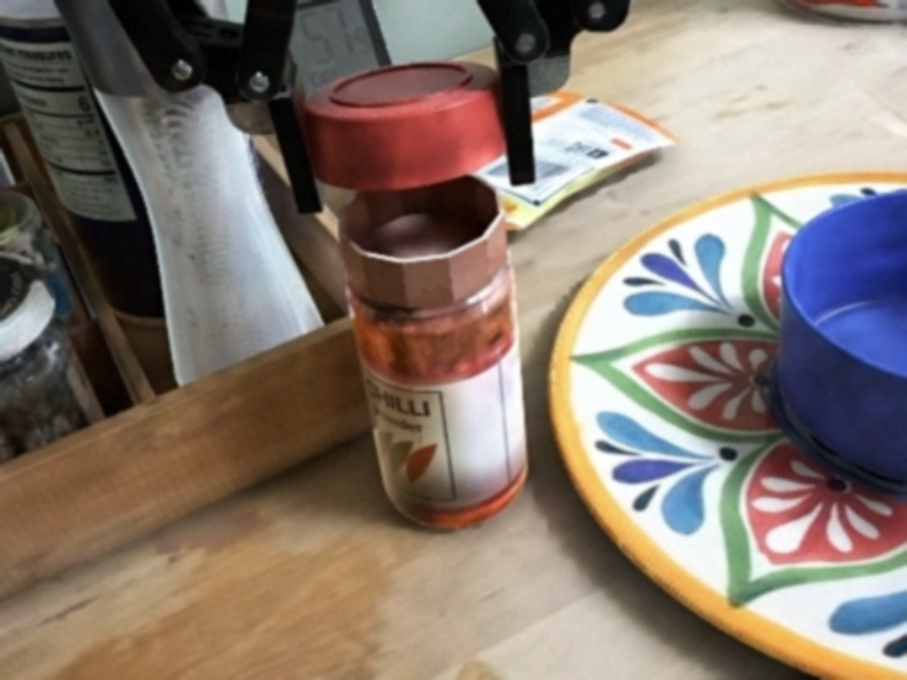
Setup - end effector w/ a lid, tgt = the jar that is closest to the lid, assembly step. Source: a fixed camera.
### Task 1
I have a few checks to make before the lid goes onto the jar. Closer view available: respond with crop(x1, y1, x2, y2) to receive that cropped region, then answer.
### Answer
crop(240, 0, 540, 300)
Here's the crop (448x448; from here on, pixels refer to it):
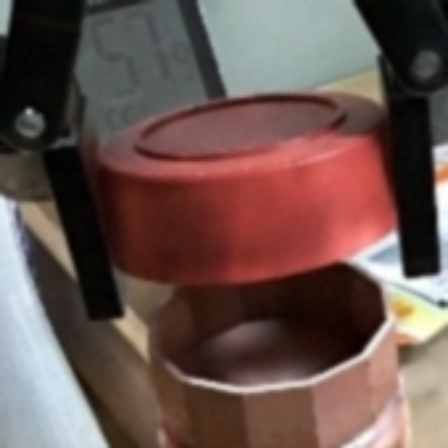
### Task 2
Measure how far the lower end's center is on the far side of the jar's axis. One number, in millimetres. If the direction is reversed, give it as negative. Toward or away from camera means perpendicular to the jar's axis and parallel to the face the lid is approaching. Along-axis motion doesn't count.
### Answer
0.7
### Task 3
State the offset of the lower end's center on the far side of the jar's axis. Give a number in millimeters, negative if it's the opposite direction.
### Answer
0.7
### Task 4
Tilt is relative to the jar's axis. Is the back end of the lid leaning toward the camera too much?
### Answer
No
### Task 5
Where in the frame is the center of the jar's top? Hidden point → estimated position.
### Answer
[269, 316]
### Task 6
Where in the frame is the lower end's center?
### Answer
[255, 231]
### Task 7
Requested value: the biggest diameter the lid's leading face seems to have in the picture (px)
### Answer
296
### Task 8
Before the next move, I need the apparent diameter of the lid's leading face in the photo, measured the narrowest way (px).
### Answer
92
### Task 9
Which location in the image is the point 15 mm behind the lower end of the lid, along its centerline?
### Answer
[243, 153]
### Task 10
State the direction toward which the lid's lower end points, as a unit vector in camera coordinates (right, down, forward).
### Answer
[0.13, 0.87, 0.47]
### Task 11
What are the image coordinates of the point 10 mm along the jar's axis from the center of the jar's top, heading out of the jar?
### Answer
[262, 273]
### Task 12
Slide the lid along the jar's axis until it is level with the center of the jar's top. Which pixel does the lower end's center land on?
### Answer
[268, 314]
